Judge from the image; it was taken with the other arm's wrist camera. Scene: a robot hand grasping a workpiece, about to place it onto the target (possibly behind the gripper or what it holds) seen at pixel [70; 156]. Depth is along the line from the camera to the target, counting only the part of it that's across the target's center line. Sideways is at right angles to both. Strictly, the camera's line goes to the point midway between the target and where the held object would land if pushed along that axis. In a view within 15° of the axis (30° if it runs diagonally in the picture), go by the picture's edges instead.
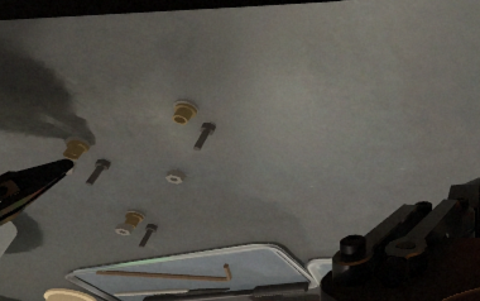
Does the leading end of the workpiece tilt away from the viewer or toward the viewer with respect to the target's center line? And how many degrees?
4° away
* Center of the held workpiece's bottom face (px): (67, 163)
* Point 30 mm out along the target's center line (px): (40, 194)
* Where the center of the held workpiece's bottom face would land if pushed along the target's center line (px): (74, 154)
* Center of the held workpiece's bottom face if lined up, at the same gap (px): (63, 165)
